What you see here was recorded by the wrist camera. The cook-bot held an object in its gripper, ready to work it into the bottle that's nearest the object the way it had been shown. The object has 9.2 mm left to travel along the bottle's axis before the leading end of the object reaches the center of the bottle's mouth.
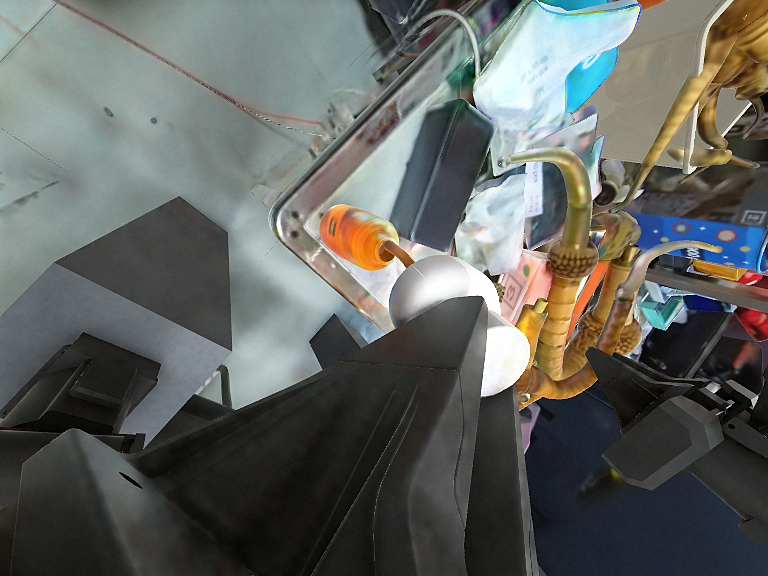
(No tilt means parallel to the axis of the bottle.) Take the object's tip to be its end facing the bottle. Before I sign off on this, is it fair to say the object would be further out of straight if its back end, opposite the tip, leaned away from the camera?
No
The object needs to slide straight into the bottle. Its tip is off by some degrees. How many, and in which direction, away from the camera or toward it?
14.3 degrees, away from the camera.
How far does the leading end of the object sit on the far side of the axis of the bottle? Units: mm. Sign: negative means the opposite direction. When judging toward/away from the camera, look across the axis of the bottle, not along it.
-7.2
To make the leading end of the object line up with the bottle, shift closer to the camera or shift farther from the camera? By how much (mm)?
7.2 mm farther
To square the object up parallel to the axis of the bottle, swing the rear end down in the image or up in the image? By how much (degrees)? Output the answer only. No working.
6.9 degrees up
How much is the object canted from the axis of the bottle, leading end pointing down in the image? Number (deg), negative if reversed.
-6.9
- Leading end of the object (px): (388, 244)
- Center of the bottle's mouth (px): (387, 251)
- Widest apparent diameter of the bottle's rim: 21 px
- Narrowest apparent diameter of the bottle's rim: 17 px
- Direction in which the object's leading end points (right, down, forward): [-0.20, -0.36, 0.91]
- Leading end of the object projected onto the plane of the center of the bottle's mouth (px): (382, 242)
